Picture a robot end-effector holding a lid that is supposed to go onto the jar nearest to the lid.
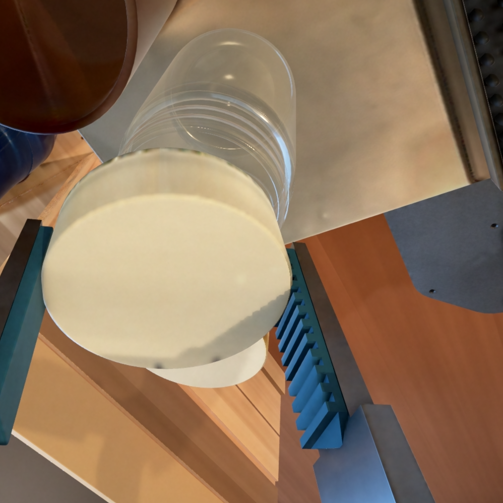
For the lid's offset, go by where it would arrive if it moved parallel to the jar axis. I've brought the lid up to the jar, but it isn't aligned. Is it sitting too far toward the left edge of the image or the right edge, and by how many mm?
The left edge, 4 mm

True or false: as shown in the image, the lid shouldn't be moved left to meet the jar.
True

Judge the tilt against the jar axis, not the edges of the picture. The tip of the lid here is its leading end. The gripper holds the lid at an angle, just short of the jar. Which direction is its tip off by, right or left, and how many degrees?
Left, 13 degrees

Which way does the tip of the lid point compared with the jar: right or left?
Left
